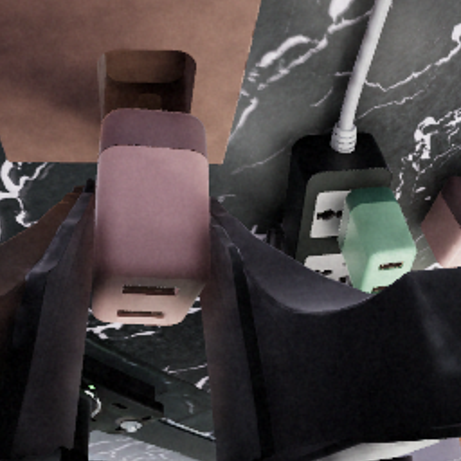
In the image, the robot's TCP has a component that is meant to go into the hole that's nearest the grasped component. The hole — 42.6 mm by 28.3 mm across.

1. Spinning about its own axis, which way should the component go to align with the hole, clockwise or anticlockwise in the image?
It should go anticlockwise.

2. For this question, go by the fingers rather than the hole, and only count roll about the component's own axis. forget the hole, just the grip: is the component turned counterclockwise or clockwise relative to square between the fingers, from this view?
clockwise

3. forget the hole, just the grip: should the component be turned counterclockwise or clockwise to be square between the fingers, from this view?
counterclockwise

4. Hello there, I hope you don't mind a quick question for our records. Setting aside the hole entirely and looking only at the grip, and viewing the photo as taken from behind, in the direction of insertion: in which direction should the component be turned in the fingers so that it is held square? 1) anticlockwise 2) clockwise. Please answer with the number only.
1
